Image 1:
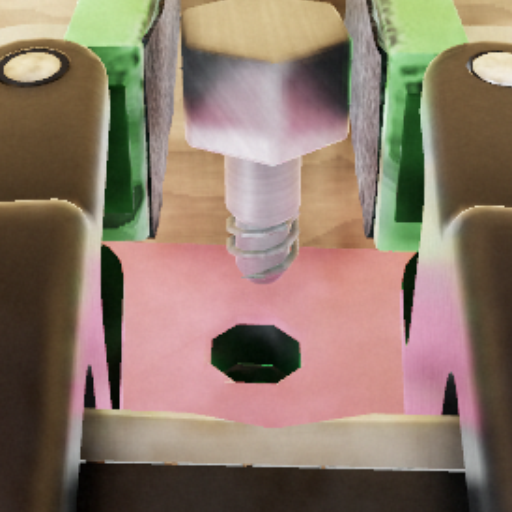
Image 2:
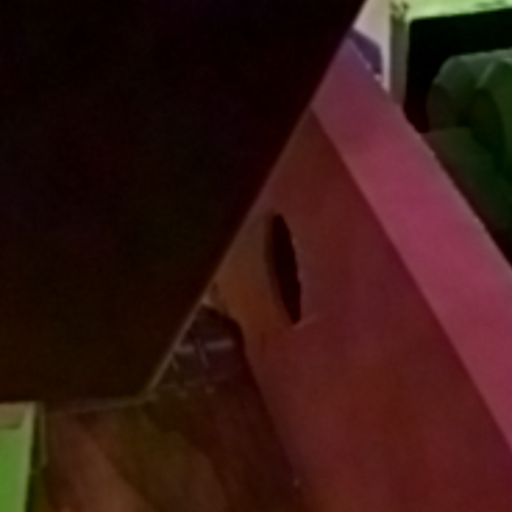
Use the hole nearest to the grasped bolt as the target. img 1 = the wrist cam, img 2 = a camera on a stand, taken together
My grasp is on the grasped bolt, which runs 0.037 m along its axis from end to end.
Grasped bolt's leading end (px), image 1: (262, 273)
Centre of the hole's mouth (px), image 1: (255, 347)
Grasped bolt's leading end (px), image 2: (239, 343)
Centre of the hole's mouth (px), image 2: (281, 268)
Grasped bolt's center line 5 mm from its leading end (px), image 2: (195, 349)
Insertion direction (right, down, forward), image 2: [0.99, -0.16, -0.01]
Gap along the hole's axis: 4.3 mm
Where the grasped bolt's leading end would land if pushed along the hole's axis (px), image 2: (277, 336)
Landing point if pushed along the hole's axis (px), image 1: (261, 300)

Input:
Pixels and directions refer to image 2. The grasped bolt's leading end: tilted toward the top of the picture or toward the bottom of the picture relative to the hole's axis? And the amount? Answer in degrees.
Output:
2 degrees down

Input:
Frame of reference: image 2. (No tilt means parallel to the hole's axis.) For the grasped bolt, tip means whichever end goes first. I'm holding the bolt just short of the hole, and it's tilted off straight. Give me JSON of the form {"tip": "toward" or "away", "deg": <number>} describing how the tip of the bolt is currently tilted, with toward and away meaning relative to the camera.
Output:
{"tip": "away", "deg": 3}

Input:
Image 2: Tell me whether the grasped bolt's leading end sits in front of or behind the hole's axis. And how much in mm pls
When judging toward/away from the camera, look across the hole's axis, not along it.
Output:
7.0 mm behind

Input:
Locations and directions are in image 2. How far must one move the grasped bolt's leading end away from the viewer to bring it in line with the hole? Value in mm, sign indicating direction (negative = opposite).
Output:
-7.0

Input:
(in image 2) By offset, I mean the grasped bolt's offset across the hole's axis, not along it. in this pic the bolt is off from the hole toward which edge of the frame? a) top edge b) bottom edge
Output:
b

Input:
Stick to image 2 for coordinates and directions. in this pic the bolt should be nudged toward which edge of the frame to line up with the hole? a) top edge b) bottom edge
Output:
a

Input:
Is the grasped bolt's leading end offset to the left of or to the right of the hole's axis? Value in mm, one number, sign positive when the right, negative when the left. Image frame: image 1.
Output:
0.6

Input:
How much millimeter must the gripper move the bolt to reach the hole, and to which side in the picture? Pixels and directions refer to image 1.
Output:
0.6 mm to the left

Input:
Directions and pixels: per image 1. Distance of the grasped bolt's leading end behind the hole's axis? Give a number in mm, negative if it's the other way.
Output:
9.9
